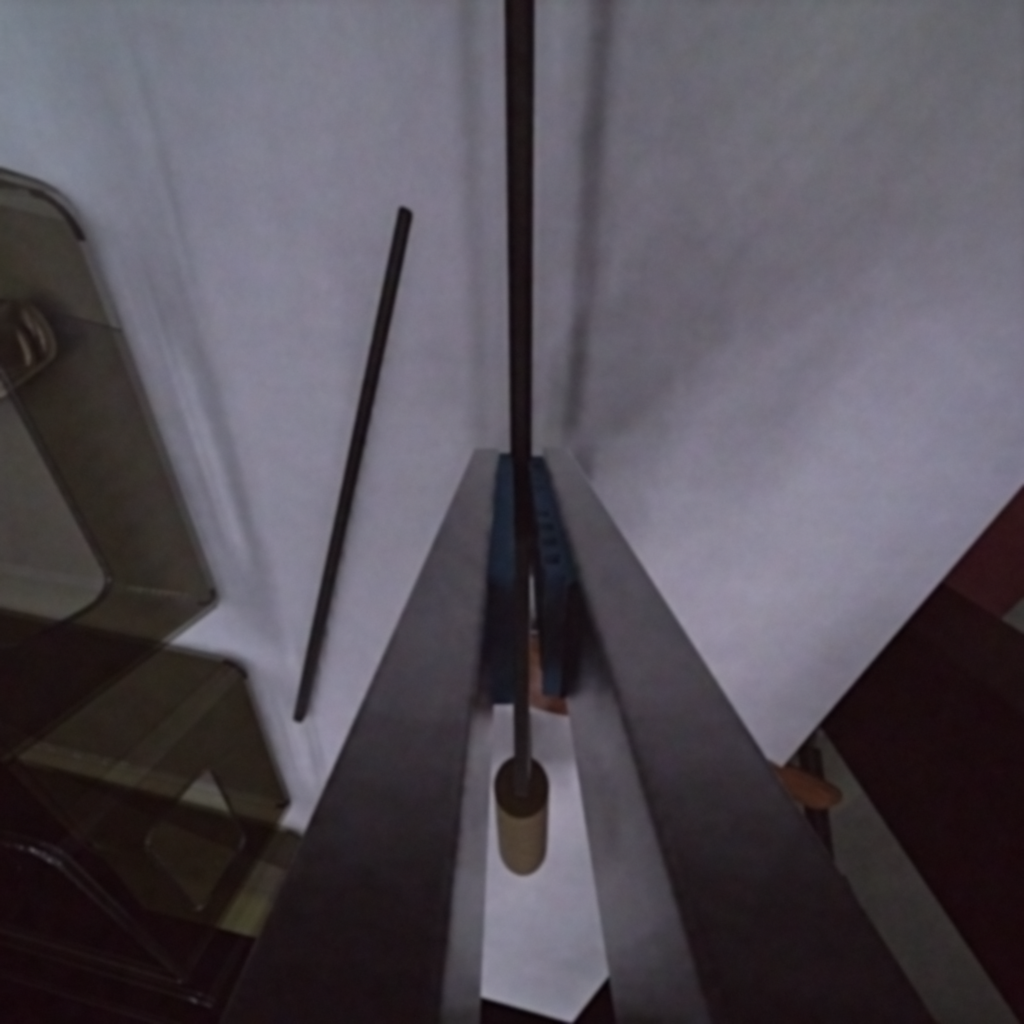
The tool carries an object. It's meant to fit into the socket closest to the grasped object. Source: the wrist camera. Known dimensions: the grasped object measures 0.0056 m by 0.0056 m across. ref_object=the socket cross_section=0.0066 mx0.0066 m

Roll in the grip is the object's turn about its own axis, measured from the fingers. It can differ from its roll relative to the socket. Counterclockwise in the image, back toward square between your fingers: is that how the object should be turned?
Yes

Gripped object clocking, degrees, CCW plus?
-9°

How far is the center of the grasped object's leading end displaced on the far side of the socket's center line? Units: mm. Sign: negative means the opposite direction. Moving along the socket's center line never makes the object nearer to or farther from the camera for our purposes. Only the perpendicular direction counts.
-2.1

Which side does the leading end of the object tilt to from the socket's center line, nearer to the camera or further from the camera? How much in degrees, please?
further, 1°

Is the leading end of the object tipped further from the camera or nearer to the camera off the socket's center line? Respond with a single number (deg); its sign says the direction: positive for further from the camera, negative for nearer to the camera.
+1

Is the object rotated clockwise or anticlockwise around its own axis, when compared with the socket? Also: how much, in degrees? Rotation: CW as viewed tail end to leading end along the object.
clockwise, 2°

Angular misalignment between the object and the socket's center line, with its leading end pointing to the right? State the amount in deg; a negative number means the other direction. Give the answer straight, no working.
-1
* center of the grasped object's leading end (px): [522, 787]
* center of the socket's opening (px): [521, 784]
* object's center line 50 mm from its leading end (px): [521, 706]
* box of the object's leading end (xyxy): [514, 778, 529, 797]
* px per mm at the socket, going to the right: 2.5
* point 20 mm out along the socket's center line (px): [520, 754]
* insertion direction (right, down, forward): [0.02, 0.90, 0.43]
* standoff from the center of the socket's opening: 1.7 mm
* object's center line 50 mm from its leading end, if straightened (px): [520, 704]
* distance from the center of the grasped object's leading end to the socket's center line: 2.1 mm
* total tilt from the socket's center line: 1°
